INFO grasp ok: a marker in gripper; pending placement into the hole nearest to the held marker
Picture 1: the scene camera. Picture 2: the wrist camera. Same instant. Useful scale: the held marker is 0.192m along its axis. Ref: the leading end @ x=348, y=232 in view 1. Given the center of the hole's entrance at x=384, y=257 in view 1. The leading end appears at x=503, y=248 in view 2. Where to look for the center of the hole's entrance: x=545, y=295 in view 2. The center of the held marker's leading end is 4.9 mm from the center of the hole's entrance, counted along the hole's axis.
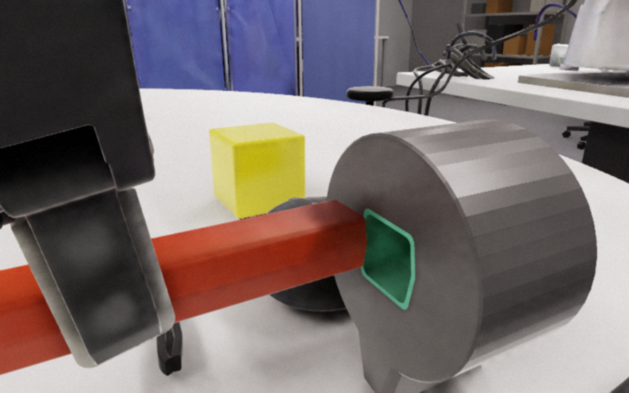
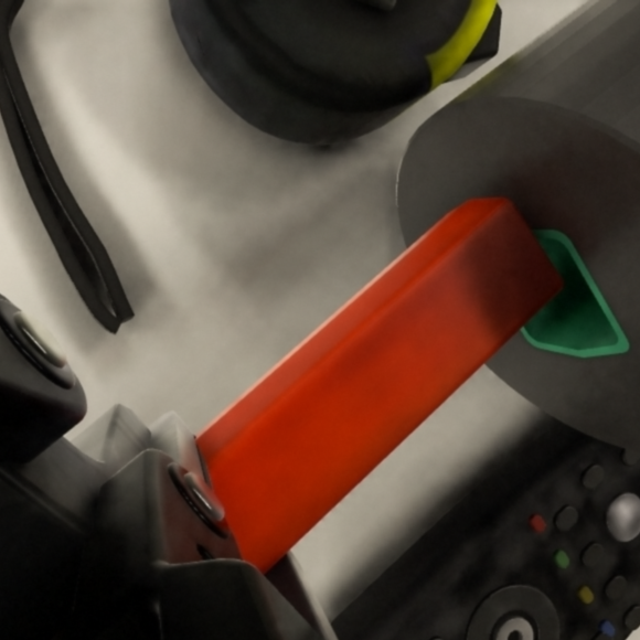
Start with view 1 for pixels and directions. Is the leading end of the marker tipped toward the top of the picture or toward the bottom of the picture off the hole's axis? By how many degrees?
Up, 1 degree

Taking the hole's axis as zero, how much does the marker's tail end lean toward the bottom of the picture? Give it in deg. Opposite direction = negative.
1

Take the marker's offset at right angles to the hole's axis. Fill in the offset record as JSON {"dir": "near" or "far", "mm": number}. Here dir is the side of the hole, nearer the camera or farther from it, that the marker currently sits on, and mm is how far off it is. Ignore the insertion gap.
{"dir": "far", "mm": 8.9}

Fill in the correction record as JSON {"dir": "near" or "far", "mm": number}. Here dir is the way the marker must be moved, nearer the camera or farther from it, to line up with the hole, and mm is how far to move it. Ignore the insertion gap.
{"dir": "near", "mm": 8.9}

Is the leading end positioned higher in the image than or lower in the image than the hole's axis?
Higher

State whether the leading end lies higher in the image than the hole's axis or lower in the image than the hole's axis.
Higher

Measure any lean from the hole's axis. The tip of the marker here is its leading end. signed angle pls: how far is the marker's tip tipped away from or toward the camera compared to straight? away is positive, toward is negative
+2°

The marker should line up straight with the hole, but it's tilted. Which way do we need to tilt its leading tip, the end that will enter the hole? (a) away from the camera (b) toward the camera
b

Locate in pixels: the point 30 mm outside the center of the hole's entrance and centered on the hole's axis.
x=294, y=282

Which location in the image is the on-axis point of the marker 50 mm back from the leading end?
x=190, y=272

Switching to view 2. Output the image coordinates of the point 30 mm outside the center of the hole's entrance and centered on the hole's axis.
x=422, y=401

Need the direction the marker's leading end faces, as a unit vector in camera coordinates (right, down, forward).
[0.74, -0.64, 0.19]

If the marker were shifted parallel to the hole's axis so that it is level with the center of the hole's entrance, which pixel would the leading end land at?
x=523, y=231

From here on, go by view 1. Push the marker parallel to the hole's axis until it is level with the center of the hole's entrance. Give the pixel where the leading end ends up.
x=361, y=229
